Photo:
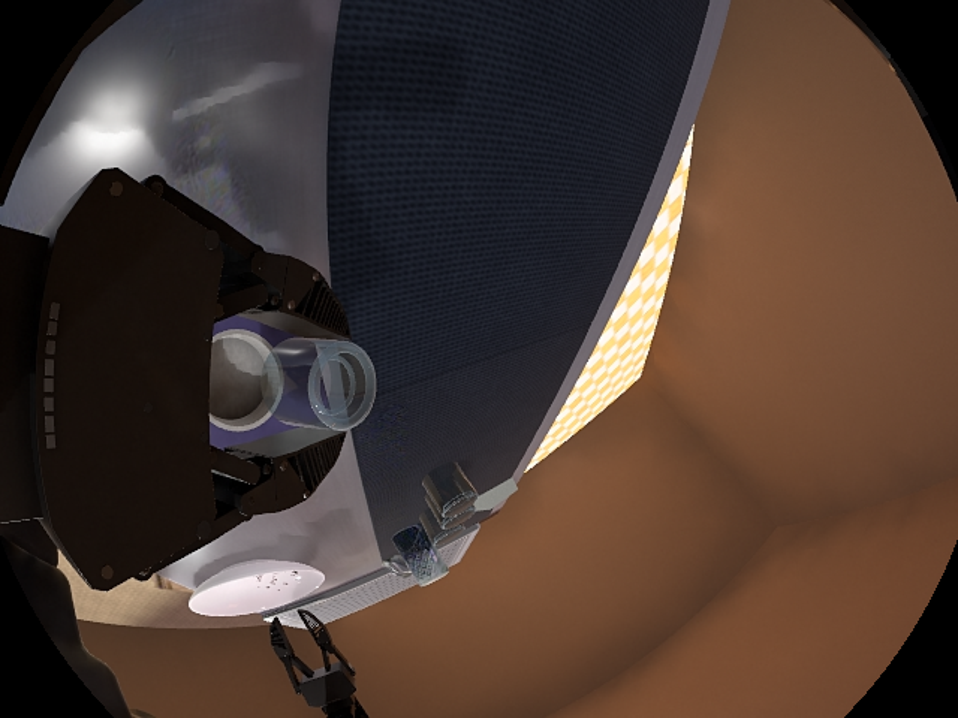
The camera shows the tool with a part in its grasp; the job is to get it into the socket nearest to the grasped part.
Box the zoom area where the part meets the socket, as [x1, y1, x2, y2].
[120, 210, 430, 520]
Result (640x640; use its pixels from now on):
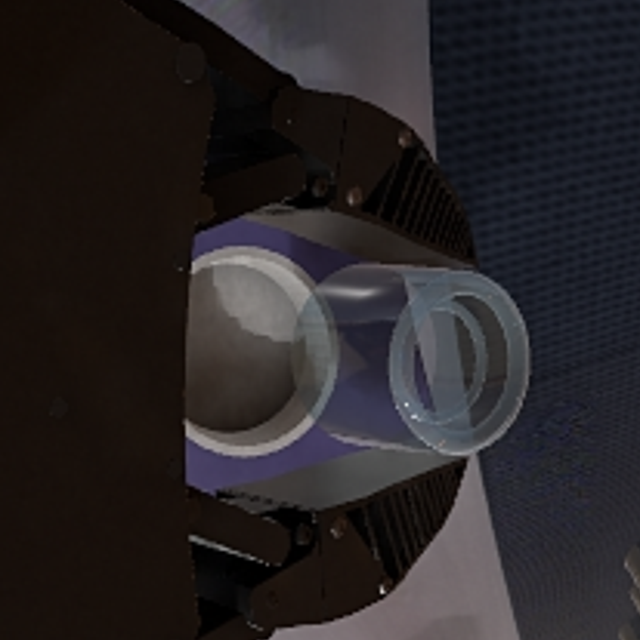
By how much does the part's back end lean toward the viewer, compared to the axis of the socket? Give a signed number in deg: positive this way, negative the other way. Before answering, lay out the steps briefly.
If it were straight, the part would be seen about 21° from end-on
It's seen about 34° from end-on
Its back end leans 34 - 21 = 13° away from the viewer, so its leading end points toward the viewer
=> -13
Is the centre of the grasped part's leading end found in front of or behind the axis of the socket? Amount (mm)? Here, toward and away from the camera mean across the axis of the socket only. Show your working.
Leading end at x=368, y=354, socket at x=245, y=351
Gap along the axis ≈ 10.3 mm
Pushed straight in, it lands at x=356, y=353
Its miss has a component of 110.5 px away from the viewer
Scale that way ≈ 3.31 px/mm
Offset = 110.5 / 3.31 = 33.4 mm
=> Behind, 33.4 mm
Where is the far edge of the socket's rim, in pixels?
x=329, y=365
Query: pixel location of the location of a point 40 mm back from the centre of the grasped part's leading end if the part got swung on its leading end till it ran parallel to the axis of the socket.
x=428, y=361
